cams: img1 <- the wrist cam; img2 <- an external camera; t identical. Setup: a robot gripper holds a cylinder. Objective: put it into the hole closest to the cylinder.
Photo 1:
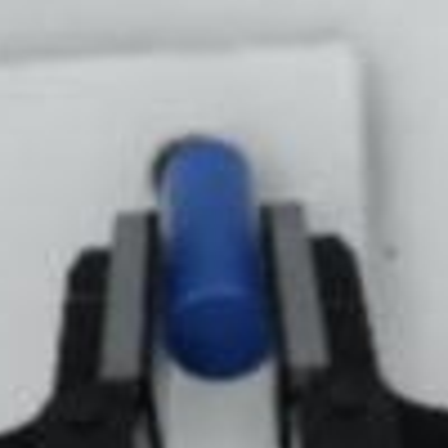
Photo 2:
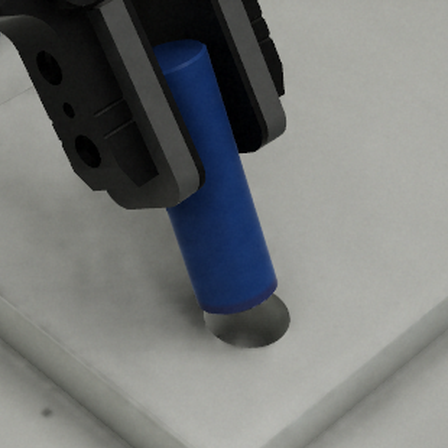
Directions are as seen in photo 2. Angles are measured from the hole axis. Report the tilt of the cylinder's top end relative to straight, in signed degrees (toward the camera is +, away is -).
-16°

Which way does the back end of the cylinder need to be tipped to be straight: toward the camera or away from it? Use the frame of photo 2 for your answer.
The back end needs to be tipped toward the camera.

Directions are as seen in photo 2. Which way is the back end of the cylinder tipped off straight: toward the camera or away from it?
The back end is tipped away from the camera.

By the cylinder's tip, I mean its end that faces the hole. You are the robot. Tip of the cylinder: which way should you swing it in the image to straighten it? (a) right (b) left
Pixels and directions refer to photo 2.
b

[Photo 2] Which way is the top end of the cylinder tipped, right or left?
It's tipped left.

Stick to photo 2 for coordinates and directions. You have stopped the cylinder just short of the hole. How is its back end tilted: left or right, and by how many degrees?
Left, 22°

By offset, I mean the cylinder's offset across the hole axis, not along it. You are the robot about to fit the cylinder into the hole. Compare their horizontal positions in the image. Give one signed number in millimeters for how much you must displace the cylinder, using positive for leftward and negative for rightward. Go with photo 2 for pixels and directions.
-2.2 mm

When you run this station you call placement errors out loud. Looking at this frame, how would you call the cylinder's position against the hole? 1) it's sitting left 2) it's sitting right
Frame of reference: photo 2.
1

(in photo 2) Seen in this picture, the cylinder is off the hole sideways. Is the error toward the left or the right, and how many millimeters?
Toward the left, 2.2 mm

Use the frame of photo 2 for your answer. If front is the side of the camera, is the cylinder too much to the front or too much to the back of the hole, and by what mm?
Too much to the front, 2.1 mm.

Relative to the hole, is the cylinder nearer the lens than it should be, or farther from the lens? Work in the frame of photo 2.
Nearer

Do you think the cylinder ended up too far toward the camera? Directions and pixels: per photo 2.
Yes
